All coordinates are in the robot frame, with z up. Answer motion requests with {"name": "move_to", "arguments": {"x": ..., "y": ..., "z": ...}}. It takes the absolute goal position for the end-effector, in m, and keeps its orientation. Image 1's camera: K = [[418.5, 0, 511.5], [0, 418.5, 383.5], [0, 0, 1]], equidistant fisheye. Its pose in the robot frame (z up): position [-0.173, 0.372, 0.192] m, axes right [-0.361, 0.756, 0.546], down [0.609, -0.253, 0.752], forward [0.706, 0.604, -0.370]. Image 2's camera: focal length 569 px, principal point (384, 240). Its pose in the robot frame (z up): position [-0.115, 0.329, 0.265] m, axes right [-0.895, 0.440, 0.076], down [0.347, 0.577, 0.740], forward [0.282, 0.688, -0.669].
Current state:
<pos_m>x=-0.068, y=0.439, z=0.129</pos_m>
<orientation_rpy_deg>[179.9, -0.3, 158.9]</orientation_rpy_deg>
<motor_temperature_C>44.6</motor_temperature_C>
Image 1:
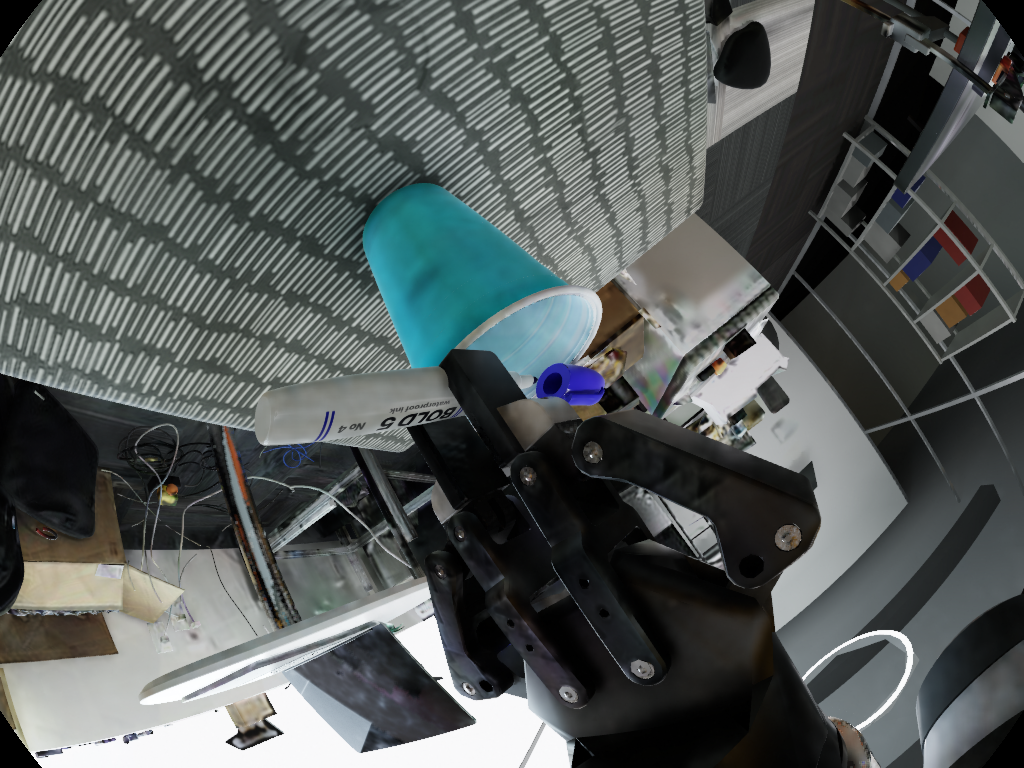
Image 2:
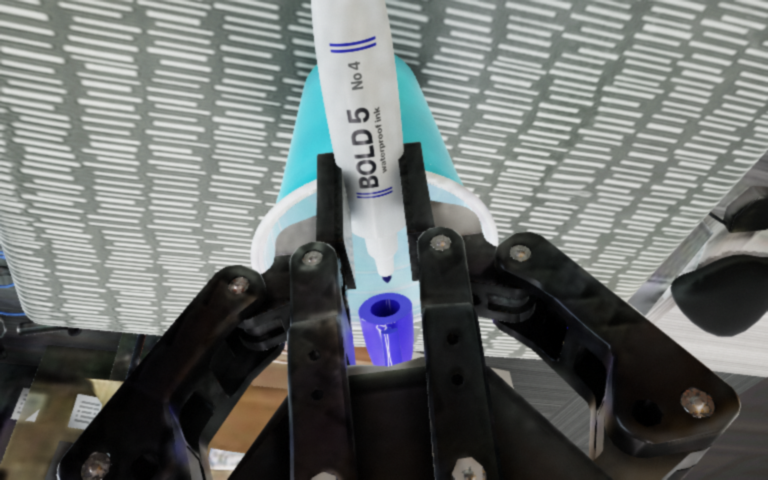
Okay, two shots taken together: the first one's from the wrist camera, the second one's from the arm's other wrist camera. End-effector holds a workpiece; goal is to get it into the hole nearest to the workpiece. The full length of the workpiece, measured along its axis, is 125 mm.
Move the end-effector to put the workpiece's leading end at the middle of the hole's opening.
{"name": "move_to", "arguments": {"x": -0.060, "y": 0.453, "z": 0.130}}
